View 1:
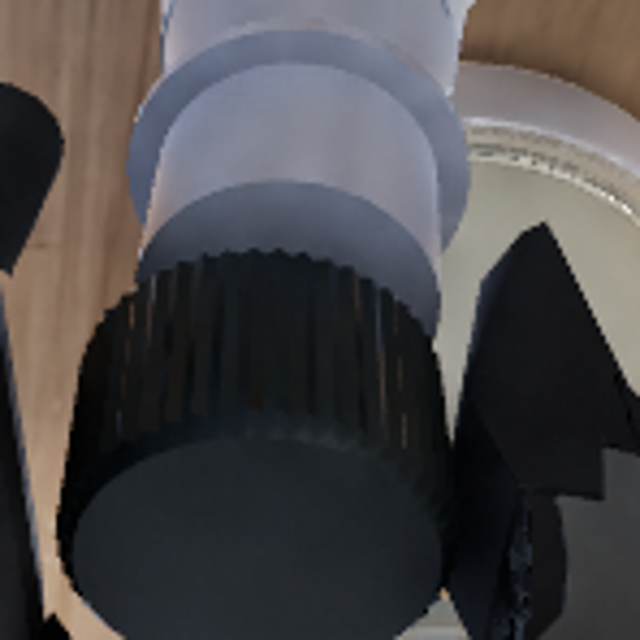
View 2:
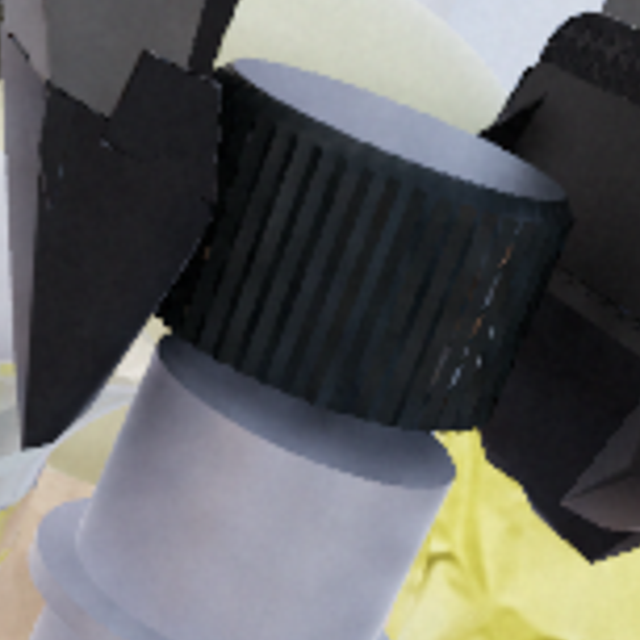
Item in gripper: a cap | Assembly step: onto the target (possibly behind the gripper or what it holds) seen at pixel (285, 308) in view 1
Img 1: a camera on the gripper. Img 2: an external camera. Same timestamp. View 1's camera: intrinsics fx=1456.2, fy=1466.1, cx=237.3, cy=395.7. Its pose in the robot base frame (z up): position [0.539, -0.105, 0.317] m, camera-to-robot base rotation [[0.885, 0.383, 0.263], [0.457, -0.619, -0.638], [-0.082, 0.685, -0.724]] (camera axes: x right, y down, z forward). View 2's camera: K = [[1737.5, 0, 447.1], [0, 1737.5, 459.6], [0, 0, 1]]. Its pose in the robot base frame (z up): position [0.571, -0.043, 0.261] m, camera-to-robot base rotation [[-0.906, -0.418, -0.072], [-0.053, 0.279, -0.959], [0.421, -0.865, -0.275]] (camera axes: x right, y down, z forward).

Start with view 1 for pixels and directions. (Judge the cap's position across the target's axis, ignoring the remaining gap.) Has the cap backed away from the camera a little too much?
Yes
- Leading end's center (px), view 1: (260,391)
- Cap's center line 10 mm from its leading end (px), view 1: (258,476)
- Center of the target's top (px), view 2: (309,405)
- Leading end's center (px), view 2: (316,346)
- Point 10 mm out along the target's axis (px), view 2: (360,294)
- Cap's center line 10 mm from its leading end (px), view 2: (359,236)
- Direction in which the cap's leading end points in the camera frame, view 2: [-0.37, 0.88, 0.30]
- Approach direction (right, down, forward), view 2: [-0.42, 0.86, 0.27]
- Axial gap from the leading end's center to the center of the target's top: 2.8 mm
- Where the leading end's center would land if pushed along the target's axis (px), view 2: (303,376)
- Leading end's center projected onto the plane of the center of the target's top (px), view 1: (262,369)
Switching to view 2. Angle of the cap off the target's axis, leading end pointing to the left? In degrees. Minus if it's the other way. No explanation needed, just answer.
-3
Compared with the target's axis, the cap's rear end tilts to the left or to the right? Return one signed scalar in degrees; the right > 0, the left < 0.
-3
